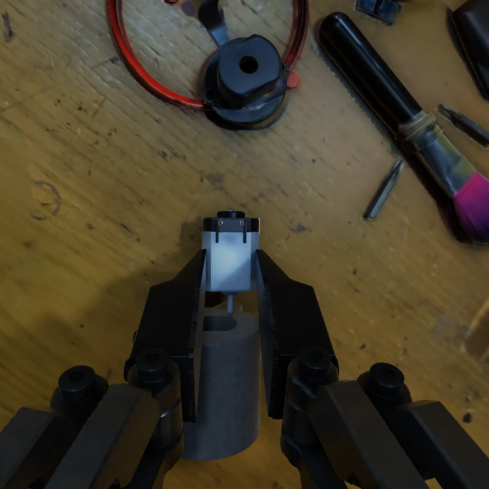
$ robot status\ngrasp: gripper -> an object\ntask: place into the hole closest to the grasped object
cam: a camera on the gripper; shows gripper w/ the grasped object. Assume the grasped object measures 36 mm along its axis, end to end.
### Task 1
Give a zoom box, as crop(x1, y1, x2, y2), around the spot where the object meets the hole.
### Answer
crop(150, 180, 350, 380)
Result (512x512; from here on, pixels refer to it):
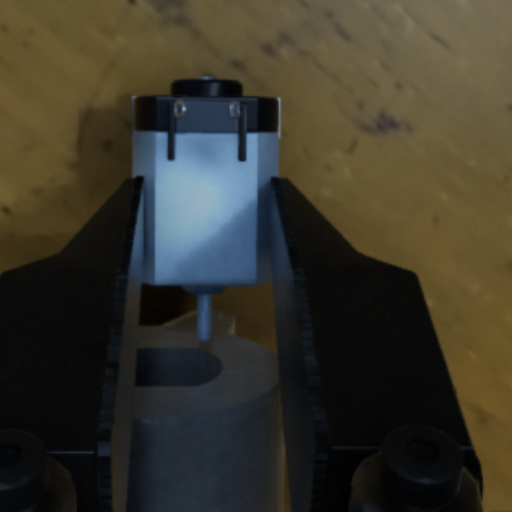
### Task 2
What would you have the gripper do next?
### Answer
Swing the object's tail end 7 degrees toward the camera, pivoting on its leading end. Move the object 8 mm left and 2 mm toward the camera. Then push it straight in.
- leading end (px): (204, 340)
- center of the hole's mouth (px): (146, 366)
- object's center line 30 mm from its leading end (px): (206, 123)
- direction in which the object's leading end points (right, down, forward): [-0.01, 1.00, 0.03]
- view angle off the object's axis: 79 degrees
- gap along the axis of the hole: 3 mm
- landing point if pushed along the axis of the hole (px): (204, 361)
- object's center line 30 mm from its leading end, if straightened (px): (206, 124)
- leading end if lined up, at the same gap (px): (146, 345)
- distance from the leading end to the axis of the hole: 8 mm
